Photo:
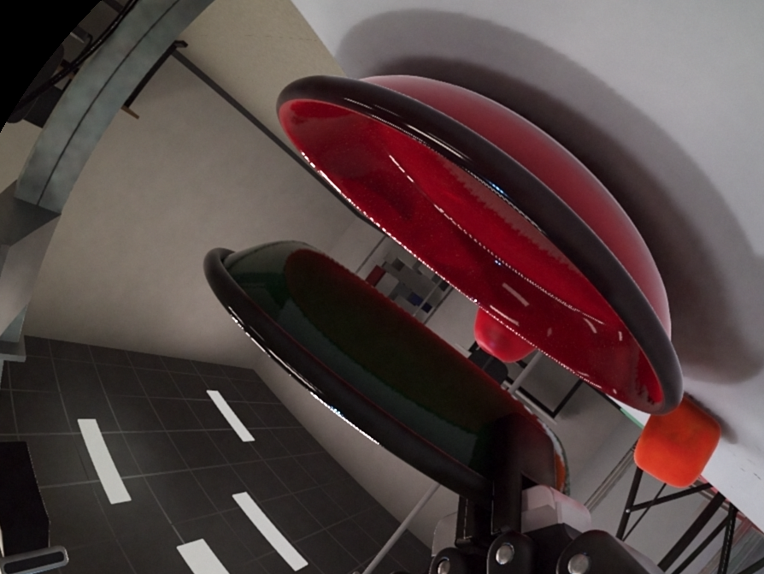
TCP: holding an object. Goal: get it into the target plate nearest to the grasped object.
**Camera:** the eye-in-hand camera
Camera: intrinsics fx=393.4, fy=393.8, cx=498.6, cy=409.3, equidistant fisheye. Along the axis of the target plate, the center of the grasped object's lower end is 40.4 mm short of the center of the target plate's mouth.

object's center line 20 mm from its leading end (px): (407, 370)
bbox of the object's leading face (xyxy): [304, 238, 561, 437]
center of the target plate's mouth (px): (464, 265)
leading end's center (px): (431, 339)
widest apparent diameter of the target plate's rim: 474 px
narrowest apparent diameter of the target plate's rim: 92 px
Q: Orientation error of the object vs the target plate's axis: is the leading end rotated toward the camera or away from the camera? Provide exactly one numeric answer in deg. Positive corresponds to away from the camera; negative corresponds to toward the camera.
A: 5
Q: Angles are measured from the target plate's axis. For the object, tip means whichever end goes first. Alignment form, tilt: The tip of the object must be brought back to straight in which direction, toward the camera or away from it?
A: The tip must be brought back 5° toward the camera.
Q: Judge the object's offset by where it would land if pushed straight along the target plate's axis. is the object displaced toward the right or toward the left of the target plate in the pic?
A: toward the right
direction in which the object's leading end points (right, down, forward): [0.61, -0.79, -0.01]
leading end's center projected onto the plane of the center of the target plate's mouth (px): (480, 277)
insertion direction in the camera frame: [0.62, -0.78, -0.09]
